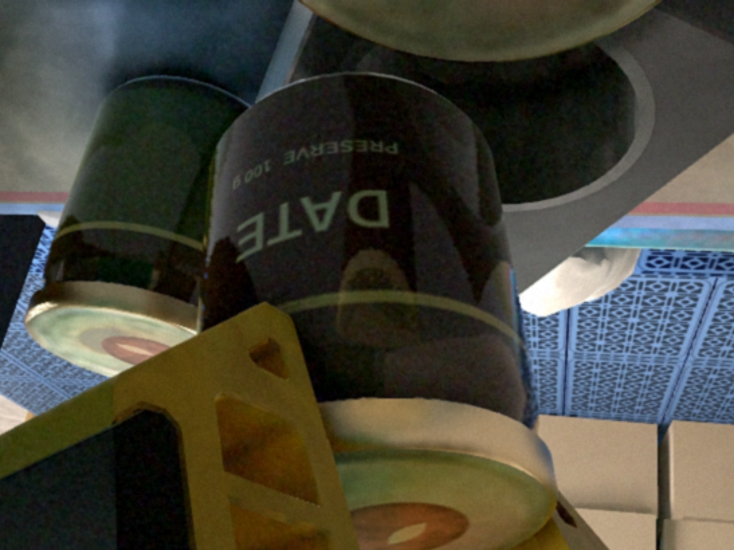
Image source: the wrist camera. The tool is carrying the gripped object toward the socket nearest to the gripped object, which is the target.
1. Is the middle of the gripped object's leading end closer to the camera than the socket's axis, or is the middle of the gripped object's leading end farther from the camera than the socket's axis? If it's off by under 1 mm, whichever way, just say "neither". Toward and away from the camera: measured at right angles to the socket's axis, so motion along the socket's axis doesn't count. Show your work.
Leading end at [353, 173], socket at [488, 123]
Gap along the axis ≈ 11.9 mm
Pushed straight in, it lands at [363, 119]
Its miss has a component of 13.5 px farther from the camera
Scale that way ≈ 3.6 px/mm
Offset = 13.5 / 3.6 = 3.8 mm
Answer: farther
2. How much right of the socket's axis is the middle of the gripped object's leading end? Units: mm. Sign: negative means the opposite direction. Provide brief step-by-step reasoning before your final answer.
Leading end at [353, 173], socket at [488, 123]
Gap along the axis ≈ 11.9 mm
Pushed straight in, it lands at [363, 119]
Its miss has a component of 125.3 px left
Scale that way ≈ 5.64 px/mm
Offset = 125.3 / 5.64 = 22.2 mm
Answer: -22.2
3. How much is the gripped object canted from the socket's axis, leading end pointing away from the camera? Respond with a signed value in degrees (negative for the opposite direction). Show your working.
If it were straight, the gripped object would be seen about 56° from end-on
It's seen about 46° from end-on
Its tail end leans 56 - 46 = 10° closer to the camera, so its leading end points farther from the camera
Answer: 10
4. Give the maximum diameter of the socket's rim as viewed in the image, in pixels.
293 px
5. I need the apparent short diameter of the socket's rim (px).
190 px
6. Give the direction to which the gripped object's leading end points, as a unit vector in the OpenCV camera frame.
[-0.08, -0.82, 0.56]
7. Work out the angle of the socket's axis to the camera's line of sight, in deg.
51 deg
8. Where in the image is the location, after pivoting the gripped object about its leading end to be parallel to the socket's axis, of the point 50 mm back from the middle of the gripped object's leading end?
[302, 453]
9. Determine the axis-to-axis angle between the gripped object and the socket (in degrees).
15 deg
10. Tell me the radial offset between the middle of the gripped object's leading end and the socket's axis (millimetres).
22.5 mm
